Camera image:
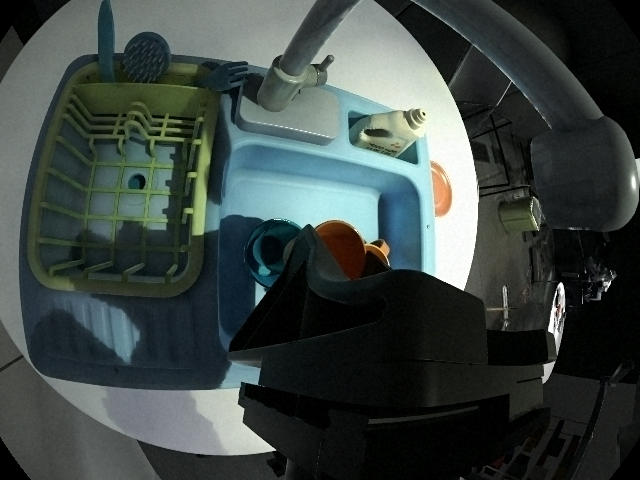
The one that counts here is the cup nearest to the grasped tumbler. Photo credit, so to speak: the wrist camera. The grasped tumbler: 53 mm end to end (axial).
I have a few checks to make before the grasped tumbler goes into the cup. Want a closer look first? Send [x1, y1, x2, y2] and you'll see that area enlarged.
[230, 180, 360, 310]
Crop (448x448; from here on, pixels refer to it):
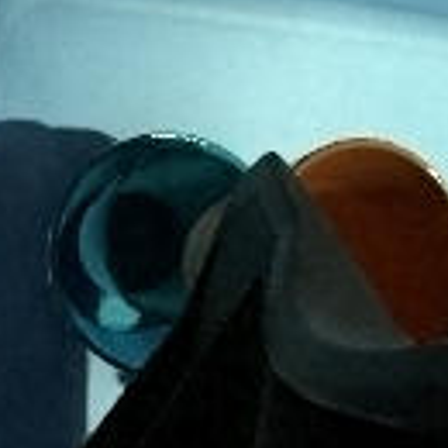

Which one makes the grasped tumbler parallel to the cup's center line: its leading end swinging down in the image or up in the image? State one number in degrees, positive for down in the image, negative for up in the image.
-0.6

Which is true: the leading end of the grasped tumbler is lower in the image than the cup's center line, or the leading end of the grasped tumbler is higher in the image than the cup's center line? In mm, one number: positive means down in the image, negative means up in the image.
7.2

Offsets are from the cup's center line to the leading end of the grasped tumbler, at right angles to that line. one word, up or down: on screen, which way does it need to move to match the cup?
up

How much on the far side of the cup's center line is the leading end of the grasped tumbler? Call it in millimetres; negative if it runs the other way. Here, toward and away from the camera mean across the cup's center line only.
10.0

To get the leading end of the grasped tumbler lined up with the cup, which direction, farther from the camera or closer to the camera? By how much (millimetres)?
Closer, 10.0 mm

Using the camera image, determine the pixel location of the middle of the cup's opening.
(191, 235)

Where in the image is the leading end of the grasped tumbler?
(247, 265)

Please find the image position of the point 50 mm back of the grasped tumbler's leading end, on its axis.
(364, 261)

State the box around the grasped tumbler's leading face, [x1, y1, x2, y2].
[181, 196, 309, 335]

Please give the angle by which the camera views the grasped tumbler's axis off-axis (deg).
22.9 deg

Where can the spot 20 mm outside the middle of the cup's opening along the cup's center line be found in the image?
(224, 232)

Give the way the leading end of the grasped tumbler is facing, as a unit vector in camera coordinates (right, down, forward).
[-0.45, 0.07, 0.89]

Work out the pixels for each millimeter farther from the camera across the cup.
4.3

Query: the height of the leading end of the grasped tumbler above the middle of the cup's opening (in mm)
6.9 mm

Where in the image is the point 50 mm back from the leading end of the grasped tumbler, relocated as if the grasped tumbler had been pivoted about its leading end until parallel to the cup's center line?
(362, 264)

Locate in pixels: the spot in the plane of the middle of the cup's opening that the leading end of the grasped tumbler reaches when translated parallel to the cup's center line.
(235, 266)
